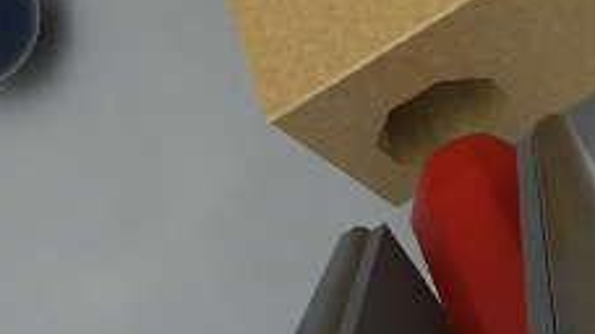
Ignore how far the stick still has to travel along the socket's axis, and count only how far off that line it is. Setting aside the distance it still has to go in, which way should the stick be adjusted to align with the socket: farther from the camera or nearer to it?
Farther
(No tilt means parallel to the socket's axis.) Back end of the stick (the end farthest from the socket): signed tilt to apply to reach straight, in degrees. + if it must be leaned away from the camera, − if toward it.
-4°
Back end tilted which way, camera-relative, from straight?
Away from the camera.
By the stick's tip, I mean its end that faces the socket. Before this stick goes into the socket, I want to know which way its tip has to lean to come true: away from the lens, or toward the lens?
Away from the lens
